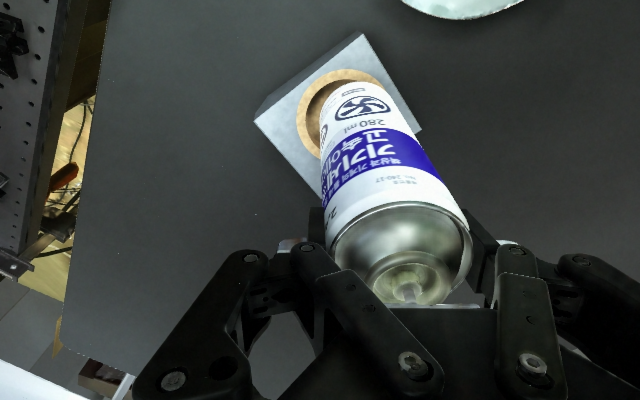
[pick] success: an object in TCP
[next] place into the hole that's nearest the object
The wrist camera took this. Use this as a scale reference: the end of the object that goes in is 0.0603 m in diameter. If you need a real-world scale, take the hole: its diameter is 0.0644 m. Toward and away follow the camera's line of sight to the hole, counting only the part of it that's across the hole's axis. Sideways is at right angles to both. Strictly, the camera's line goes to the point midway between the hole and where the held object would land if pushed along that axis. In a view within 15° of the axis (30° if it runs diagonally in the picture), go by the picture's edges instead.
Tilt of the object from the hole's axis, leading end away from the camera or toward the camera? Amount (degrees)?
Toward, 1°
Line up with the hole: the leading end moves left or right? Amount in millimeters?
Left, 9.3 mm
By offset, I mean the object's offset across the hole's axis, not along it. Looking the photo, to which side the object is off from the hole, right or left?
Right
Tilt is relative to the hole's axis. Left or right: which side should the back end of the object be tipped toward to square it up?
Right
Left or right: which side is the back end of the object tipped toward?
Left
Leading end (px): [357, 118]
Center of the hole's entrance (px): [344, 119]
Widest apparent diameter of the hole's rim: 80 px
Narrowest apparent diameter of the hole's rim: 75 px
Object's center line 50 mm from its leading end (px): [364, 144]
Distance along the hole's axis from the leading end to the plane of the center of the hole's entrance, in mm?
Can't tell exactly at this size: about 0 to 26 mm. A closer look would settle it.
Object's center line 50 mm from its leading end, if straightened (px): [370, 139]
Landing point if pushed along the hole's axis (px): [355, 115]
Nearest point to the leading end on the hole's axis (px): [346, 123]
